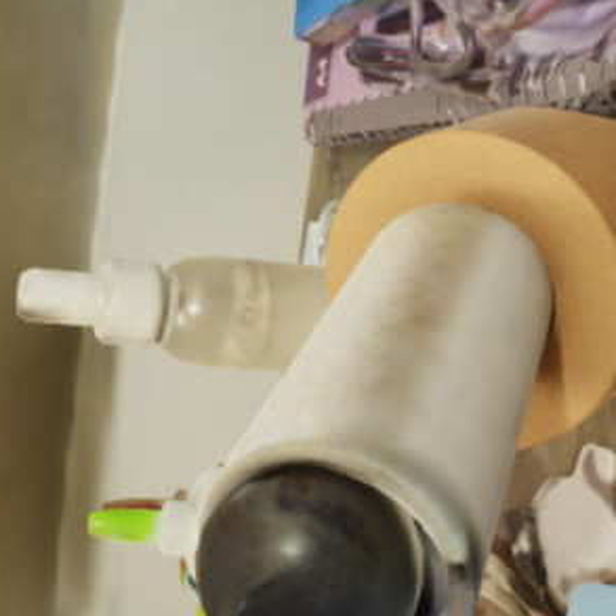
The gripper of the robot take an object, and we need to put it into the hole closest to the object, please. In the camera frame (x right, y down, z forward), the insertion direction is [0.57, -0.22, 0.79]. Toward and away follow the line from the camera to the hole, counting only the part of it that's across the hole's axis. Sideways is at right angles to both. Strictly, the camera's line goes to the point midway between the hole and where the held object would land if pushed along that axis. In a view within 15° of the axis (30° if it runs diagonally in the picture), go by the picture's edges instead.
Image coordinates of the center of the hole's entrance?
(464, 295)

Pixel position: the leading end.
(455, 290)

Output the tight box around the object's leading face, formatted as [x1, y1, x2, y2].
[362, 202, 552, 375]

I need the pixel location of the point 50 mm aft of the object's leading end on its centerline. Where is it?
(408, 404)

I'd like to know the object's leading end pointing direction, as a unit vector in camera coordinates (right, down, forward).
[0.30, -0.36, 0.88]

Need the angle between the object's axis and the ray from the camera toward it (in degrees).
26°

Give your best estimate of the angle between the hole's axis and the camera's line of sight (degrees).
30°

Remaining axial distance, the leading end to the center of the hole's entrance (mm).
7.9 mm

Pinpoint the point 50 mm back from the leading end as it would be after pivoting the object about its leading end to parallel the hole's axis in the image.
(332, 362)

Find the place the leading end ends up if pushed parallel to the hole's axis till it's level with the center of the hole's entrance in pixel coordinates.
(471, 281)

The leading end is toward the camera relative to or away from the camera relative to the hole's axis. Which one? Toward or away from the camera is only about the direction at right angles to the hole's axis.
Toward

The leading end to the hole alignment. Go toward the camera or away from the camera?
Away

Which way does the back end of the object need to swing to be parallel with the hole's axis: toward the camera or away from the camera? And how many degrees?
Away, 9°

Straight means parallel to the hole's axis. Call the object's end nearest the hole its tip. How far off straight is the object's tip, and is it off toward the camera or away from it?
9°, away from the camera

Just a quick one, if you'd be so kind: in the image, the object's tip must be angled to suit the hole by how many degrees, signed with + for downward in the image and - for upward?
+15°

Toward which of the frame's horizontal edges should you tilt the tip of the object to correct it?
Toward the bottom edge
